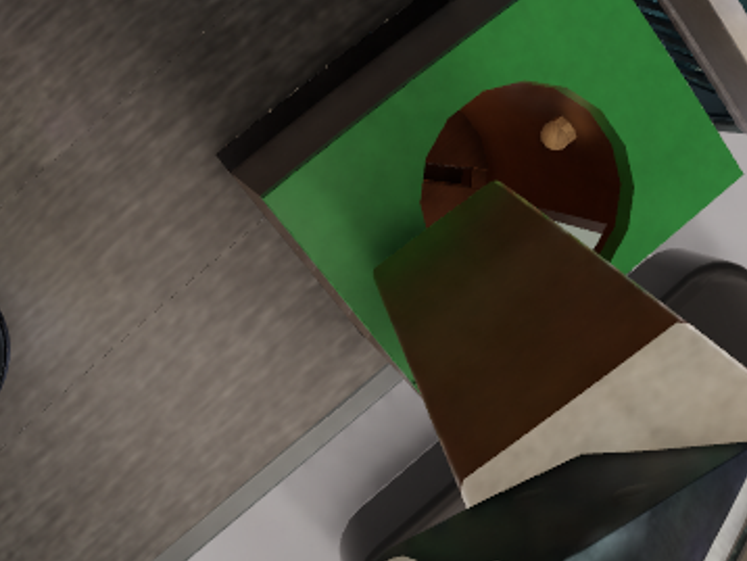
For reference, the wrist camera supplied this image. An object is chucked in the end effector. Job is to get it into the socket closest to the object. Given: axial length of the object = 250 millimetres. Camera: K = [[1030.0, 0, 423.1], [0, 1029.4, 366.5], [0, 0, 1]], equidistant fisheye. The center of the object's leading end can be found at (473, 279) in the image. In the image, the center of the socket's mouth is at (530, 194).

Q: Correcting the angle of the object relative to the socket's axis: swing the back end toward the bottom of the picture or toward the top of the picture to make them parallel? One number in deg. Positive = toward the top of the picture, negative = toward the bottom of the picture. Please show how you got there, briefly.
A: Leading end at (473, 279)
50 mm back along its center line: (515, 333)
If it were straight, that would be at (534, 311)
The difference has a component of 27.1 px toward the bottom of the picture
At about 4.24 px/mm, that's 27.1 / 4.24 = 6.4 mm
Its back end leans asin(6.4 / 50) = 7° that way, so its leading end points toward the top of the picture
Answer: 7

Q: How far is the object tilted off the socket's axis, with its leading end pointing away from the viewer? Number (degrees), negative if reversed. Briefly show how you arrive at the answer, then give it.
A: Leading end at (473, 279)
50 mm back along its center line: (515, 333)
If it were straight, that would be at (534, 311)
The difference has a component of 10.2 px toward the viewer
At about 3.95 px/mm, that's 10.2 / 3.95 = 2.6 mm
Its back end leans asin(2.6 / 50) = 3° that way, so its leading end points away from the viewer
Answer: 3

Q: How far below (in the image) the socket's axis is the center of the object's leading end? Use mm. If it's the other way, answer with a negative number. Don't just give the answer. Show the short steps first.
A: Leading end at (473, 279), socket at (530, 194)
Gap along the axis ≈ 12.0 mm
Pushed straight in, it lands at (462, 273)
Its miss has a component of 97.0 px toward the bottom of the picture
Scale that way ≈ 3.41 px/mm
Offset = 97.0 / 3.41 = 28.4 mm
Answer: 28.4

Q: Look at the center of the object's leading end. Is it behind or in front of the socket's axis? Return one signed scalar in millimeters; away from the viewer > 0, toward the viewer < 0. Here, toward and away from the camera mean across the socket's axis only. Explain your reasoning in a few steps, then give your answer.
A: Leading end at (473, 279), socket at (530, 194)
Gap along the axis ≈ 12.0 mm
Pushed straight in, it lands at (462, 273)
Its miss has a component of 39.3 px toward the viewer
Scale that way ≈ 3.24 px/mm
Offset = 39.3 / 3.24 = 12.1 mm
Answer: -12.1
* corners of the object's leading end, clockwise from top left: (378, 263), (485, 183), (565, 295), (462, 371)
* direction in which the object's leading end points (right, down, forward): [-0.15, -0.33, 0.93]
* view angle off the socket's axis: 20°
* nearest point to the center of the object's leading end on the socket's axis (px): (545, 197)
